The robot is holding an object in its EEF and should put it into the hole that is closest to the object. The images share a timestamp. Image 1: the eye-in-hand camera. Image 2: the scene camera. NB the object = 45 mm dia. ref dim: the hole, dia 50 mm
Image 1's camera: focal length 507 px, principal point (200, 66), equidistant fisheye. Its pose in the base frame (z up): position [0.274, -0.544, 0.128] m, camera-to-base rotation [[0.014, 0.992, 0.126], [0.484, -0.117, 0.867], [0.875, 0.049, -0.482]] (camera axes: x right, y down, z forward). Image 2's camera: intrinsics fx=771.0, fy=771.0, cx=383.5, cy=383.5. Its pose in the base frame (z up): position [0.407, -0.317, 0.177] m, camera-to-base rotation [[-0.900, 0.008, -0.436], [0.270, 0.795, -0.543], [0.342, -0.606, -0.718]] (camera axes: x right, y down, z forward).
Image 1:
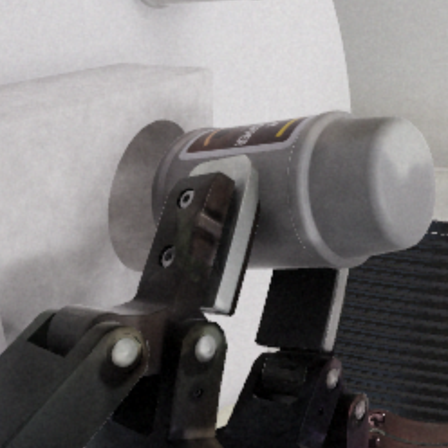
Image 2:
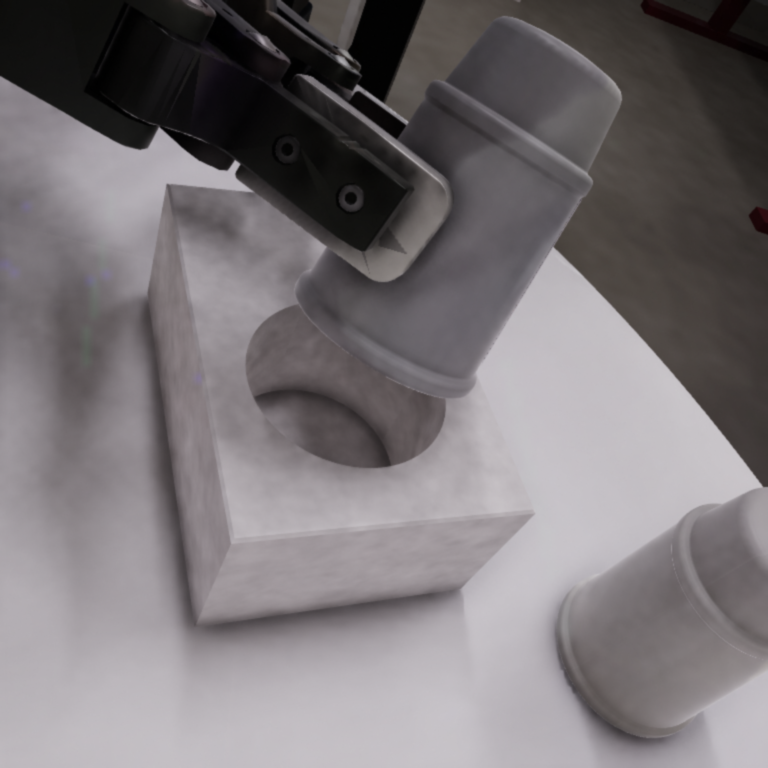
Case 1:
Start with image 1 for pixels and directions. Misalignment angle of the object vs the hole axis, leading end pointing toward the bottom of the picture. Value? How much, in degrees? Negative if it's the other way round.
7.8
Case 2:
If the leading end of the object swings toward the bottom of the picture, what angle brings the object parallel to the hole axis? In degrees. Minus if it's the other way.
-7.8
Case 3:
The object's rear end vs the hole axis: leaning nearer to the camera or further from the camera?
Nearer
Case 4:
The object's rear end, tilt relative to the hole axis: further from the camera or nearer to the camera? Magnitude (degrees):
24.7 deg nearer
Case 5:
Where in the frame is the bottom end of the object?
(210, 200)
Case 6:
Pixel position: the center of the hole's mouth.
(157, 196)
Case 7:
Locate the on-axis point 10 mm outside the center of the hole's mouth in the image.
(184, 202)
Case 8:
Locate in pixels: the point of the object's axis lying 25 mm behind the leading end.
(270, 197)
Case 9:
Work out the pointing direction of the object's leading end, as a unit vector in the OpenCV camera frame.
[-0.63, 0.22, 0.74]
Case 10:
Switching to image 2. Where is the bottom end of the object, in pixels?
(382, 340)
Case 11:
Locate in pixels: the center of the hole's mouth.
(349, 378)
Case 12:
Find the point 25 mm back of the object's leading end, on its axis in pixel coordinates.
(441, 243)
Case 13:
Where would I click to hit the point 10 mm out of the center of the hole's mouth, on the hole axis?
(362, 352)
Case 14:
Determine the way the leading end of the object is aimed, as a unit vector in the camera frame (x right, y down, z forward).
[-0.49, 0.80, 0.34]
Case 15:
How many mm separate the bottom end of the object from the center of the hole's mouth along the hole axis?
17.5 mm
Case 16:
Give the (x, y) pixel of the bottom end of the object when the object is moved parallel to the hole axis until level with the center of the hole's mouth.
(357, 388)
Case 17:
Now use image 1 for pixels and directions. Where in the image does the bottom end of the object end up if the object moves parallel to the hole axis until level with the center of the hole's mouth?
(162, 190)
